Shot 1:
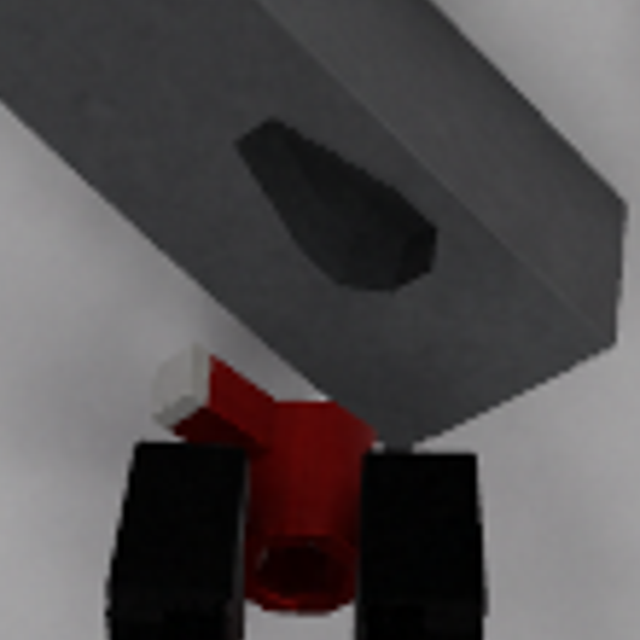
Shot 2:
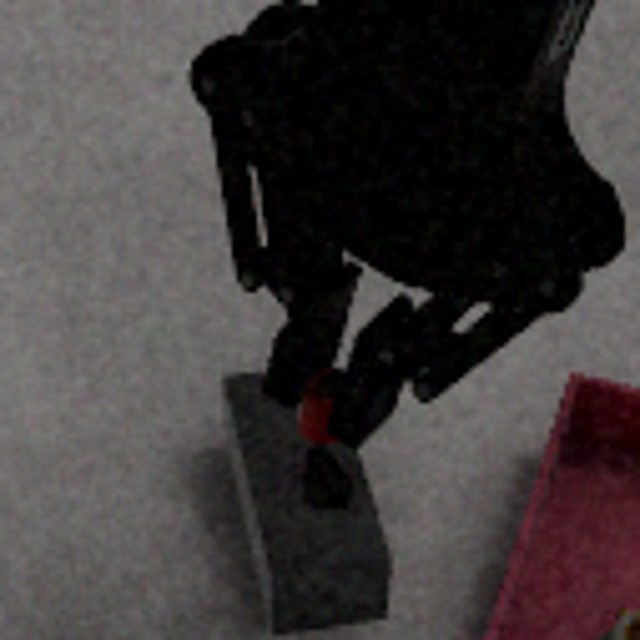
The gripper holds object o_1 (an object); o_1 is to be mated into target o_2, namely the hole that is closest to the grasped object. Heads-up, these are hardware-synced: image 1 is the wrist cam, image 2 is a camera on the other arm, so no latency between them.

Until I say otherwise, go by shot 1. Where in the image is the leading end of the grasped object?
(266, 417)

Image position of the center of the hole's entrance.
(333, 208)

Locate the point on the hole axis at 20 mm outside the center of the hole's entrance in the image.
(286, 348)

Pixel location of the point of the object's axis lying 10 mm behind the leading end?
(259, 507)

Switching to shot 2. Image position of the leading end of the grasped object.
(318, 410)

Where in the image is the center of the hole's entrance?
(324, 477)

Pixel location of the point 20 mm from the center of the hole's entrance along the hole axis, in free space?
(326, 420)

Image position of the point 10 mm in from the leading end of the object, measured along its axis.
(324, 382)

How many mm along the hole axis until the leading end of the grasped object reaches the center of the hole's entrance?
25.5 mm

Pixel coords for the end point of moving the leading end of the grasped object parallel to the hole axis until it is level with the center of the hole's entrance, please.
(316, 484)

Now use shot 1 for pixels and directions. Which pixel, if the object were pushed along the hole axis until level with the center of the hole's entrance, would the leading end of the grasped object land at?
(328, 232)

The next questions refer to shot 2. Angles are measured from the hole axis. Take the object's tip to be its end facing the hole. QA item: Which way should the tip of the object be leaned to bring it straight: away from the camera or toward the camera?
The tip should be leaned 6° toward the camera.

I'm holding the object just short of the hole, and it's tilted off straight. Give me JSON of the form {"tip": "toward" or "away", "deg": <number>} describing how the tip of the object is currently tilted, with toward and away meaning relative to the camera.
{"tip": "away", "deg": 6}

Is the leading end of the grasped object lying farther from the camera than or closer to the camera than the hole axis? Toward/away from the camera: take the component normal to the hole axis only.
closer

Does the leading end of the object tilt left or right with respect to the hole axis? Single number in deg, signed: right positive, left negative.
-8

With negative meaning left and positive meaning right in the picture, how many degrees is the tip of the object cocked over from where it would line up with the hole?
-8°
